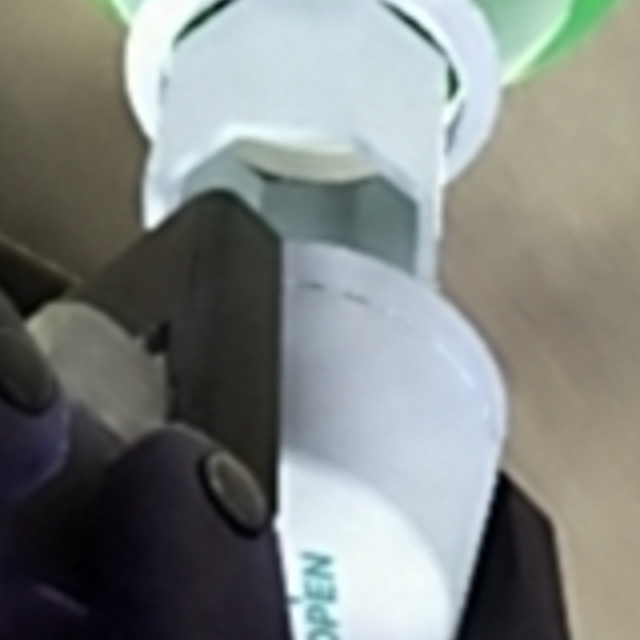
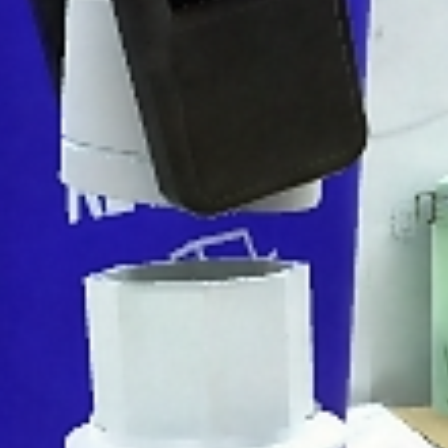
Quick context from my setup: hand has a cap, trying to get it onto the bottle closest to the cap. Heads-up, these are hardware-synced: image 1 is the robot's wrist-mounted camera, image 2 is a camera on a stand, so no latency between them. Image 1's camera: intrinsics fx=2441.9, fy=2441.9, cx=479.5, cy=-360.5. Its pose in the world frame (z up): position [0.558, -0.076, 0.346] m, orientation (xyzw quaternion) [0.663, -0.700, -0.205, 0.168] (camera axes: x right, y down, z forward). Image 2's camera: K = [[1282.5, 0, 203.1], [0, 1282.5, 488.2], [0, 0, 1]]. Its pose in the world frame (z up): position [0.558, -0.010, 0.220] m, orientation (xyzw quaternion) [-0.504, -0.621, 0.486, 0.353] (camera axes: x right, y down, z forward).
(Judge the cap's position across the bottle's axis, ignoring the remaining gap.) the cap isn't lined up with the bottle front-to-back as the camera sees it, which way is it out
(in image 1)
back, away from the camera
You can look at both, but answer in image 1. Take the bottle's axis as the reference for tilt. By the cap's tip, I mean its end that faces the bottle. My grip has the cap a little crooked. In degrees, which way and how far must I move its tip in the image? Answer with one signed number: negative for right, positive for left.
9°
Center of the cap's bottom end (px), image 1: (320, 383)
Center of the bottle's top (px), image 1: (290, 235)
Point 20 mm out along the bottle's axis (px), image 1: (261, 433)
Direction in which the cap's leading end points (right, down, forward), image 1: [0.19, -0.47, 0.86]
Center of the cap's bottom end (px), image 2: (190, 191)
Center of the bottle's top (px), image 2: (197, 270)
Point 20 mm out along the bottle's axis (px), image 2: (187, 82)
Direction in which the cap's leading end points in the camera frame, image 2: [-0.08, 0.93, 0.36]
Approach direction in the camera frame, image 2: [0.05, 0.96, 0.28]
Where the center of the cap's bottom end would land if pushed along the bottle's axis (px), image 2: (193, 262)
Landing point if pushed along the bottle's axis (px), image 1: (330, 305)
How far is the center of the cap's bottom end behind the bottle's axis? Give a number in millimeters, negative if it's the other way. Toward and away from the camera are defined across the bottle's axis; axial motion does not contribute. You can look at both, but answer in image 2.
8
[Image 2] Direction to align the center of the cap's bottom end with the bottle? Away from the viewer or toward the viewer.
Toward
